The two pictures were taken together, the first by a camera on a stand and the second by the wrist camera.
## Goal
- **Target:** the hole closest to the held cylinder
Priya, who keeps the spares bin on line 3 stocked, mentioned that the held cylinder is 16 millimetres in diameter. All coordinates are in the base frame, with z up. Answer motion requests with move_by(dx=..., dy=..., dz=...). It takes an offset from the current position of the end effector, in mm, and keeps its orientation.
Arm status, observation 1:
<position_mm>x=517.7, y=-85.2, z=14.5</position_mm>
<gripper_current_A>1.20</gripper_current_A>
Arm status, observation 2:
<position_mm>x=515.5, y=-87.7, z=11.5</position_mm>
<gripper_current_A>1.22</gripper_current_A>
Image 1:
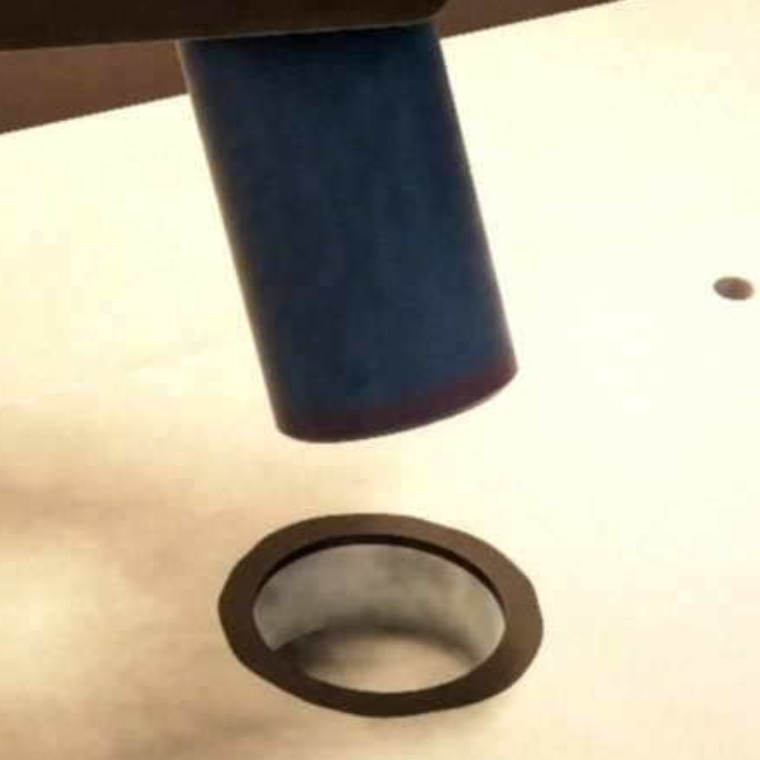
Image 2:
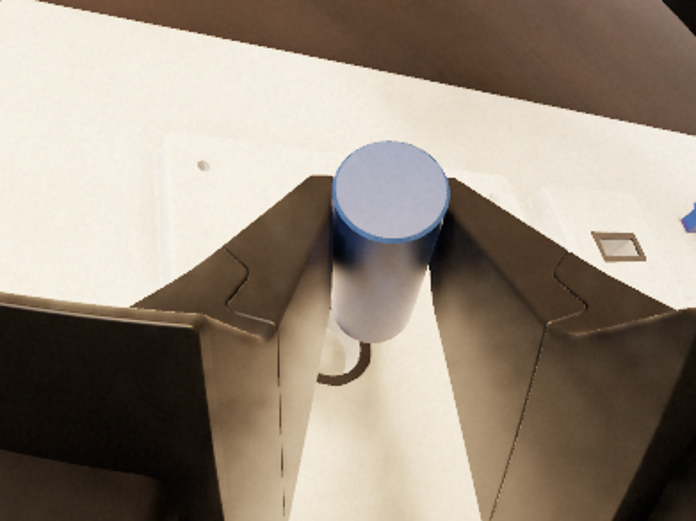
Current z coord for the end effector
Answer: 11.5 mm
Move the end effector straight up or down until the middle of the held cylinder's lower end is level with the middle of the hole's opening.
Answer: move_by(dx=0.0, dy=0.0, dz=-18.3)
